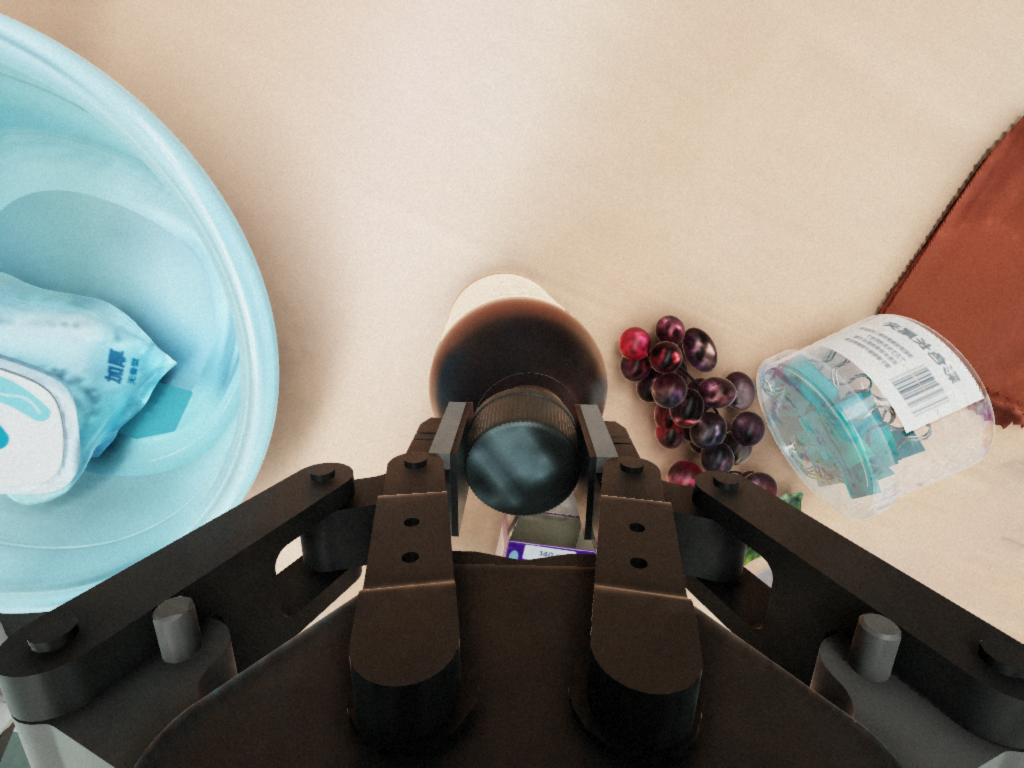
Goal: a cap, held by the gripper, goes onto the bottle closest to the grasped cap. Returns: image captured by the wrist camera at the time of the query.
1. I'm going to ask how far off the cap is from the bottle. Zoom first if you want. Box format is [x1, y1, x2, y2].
[420, 300, 660, 540]
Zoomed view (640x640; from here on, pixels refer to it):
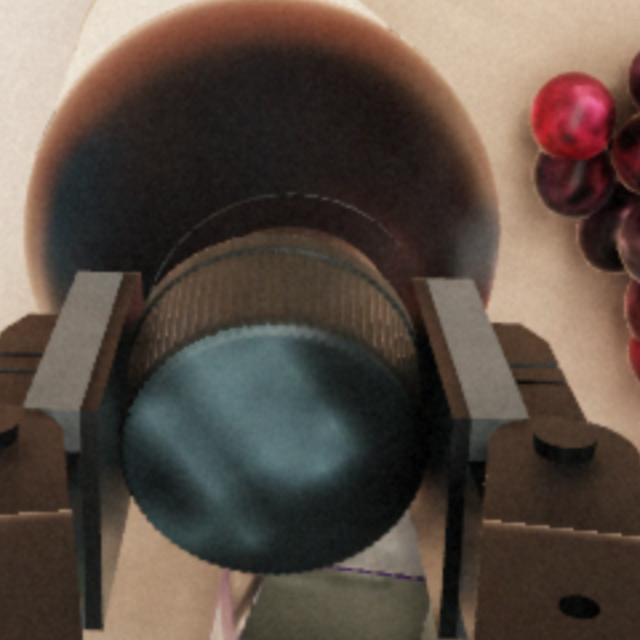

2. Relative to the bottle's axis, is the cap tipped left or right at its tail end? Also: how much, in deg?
7° left

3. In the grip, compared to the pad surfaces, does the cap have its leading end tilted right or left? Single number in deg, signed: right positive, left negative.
0

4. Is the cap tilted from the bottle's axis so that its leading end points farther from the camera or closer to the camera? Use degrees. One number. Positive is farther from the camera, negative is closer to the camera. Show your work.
Leading end at x=273, y=363
10 mm back along its center line: x=273, y=414
If it were straight, that would be at x=281, y=401
The difference has a component of 12.2 px farther from the camera
At about 9.17 px/mm, that's 12.2 / 9.17 = 1.3 mm
Its tail end leans asin(1.3 / 10) = 7° that way, so its leading end points closer to the camera
Answer: -7

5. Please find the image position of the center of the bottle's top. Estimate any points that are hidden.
x=287, y=332

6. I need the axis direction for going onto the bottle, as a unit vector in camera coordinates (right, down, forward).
[-0.06, -0.29, 0.96]

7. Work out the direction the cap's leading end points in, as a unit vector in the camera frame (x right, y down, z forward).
[0.02, -0.43, 0.90]

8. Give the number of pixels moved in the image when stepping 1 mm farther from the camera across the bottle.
8.3

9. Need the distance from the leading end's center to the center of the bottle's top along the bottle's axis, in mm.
9.1

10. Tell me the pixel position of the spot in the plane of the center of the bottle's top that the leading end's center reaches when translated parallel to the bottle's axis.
x=267, y=332

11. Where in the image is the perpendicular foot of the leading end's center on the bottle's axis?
x=294, y=363
